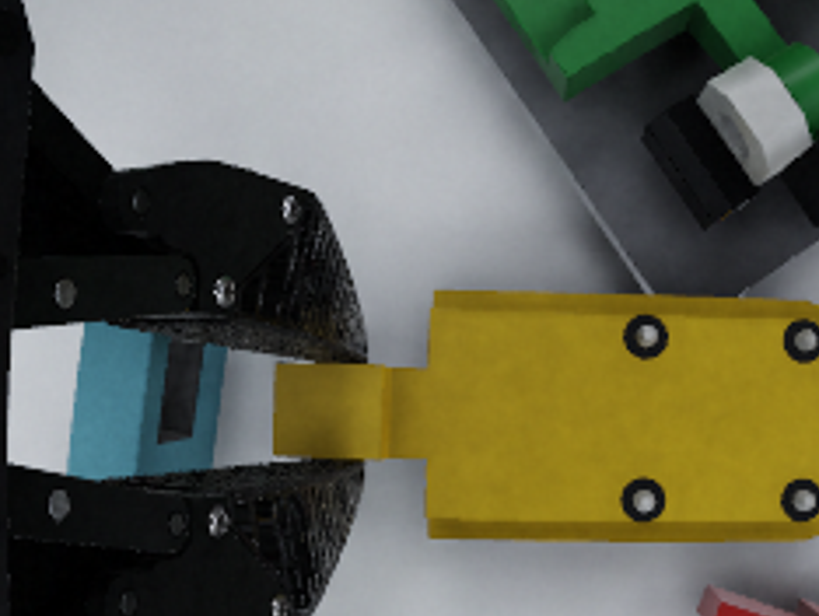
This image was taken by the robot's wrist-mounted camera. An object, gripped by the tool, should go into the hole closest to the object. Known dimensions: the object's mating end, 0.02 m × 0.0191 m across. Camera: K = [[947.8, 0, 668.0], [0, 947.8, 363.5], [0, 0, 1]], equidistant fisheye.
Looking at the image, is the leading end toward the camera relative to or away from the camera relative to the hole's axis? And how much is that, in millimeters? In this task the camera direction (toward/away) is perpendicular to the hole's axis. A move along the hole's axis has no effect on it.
Hard to tell from this view: somewhere between 10.0 mm toward and 0.0 mm. A closer look or another angle would help.
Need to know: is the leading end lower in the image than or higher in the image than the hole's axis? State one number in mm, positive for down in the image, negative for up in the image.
0.5
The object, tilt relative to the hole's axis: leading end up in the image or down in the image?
down
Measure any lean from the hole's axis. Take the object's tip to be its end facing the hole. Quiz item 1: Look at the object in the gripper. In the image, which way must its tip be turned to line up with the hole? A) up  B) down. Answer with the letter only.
A
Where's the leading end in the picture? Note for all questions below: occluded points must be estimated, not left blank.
(285, 409)
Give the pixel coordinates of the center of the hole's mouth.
(181, 389)
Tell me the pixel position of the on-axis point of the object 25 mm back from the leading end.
(394, 413)
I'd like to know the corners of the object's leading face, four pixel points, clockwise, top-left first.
(274, 361), (297, 366), (295, 453), (272, 456)
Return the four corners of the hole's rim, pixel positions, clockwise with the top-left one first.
(171, 340), (203, 343), (191, 434), (158, 440)
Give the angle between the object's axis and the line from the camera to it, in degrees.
74°
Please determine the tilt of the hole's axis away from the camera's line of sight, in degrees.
69°
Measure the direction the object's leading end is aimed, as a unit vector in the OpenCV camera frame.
[-0.99, -0.02, -0.12]
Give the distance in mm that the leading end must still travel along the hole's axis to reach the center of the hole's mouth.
26.7 mm
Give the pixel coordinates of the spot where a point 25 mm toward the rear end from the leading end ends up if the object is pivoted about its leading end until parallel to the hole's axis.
(393, 427)
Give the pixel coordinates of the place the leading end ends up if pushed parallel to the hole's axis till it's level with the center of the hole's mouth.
(176, 390)
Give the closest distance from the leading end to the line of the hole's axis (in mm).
3.1 mm
